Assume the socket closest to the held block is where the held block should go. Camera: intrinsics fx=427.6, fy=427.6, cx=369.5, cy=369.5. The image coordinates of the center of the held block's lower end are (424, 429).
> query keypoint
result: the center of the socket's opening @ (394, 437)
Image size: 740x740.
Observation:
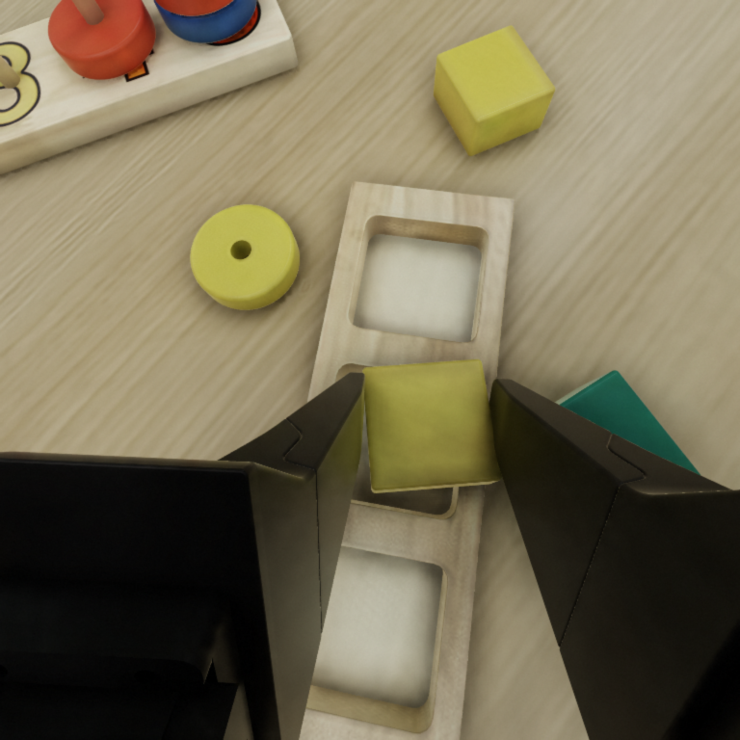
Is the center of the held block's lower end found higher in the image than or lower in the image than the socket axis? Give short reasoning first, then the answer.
Leading end at (424, 429), socket at (394, 437)
Gap along the axis ≈ 5.1 mm
Pushed straight in, it lands at (423, 431)
Its miss has a component of 5.9 px up in the image
Scale that way ≈ 3.52 px/mm
Offset = 5.9 / 3.52 = 1.7 mm
=> Higher
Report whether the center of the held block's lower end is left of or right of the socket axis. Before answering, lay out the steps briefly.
Leading end at (424, 429), socket at (394, 437)
Gap along the axis ≈ 5.1 mm
Pushed straight in, it lands at (423, 431)
Its miss has a component of 29.8 px right
Scale that way ≈ 3.51 px/mm
Offset = 29.8 / 3.51 = 8.5 mm
=> Right
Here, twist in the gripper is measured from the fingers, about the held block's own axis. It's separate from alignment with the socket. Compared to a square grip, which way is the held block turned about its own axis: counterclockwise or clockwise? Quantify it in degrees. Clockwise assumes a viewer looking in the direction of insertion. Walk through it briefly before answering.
Across its leading end, its midline runs from (367, 434) to (482, 425)
Square in the fingers, that would run from (366, 427) to (482, 432)
So it's rolled about 7° counterclockwise
=> Counterclockwise, 7 degrees
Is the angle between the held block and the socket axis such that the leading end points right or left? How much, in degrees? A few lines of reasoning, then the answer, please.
Leading end at (424, 429)
10 mm back along its center line: (429, 421)
If it were straight, that would be at (427, 425)
The difference has a component of 2.4 px right
At about 4.0 px/mm, that's 2.4 / 4.0 = 0.6 mm
Its upper end leans asin(0.6 / 10) = 3° that way, so its leading end points left
=> Left, 3 degrees
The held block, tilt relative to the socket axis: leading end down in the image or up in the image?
Down
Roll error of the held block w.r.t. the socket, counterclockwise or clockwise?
Counterclockwise
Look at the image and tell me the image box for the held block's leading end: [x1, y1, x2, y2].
[362, 371, 492, 493]
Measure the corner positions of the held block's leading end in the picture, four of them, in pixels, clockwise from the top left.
(362, 379), (472, 371), (492, 484), (371, 493)
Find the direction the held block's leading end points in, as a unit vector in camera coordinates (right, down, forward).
[0.00, 0.34, 0.94]
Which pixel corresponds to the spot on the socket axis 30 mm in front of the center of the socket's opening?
(392, 425)
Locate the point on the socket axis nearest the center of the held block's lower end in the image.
(393, 435)
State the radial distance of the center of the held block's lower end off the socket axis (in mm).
8.7 mm
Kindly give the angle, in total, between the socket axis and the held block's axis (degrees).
7 degrees
